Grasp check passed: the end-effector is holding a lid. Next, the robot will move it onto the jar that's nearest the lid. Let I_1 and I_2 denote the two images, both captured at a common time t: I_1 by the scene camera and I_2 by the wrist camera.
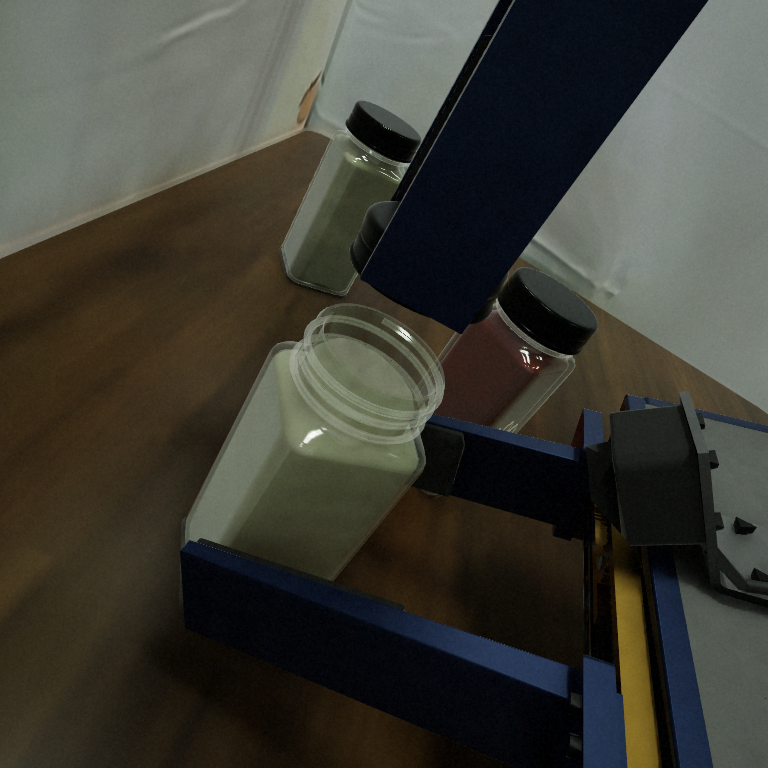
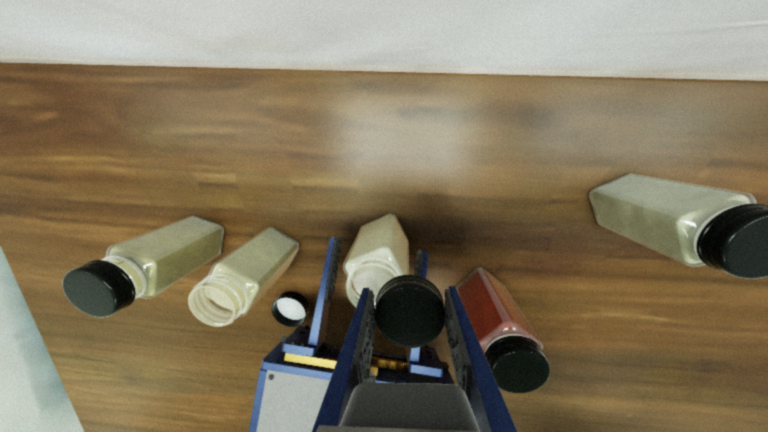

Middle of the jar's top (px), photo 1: (384, 349)
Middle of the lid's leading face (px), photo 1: (420, 279)
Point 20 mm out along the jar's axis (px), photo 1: (426, 284)
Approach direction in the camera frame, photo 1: [-0.47, 0.70, 0.54]
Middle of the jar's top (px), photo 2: (372, 292)
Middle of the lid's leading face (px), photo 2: (409, 305)
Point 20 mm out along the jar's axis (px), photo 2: (368, 313)
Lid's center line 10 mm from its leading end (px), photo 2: (409, 315)
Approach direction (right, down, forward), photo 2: [0.08, -0.31, 0.95]
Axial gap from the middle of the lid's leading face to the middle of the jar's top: 10.5 mm
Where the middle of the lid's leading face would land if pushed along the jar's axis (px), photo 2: (409, 295)
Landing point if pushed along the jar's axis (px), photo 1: (401, 309)

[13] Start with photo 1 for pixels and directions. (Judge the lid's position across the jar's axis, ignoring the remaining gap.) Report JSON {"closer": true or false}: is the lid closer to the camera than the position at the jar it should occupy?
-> {"closer": false}
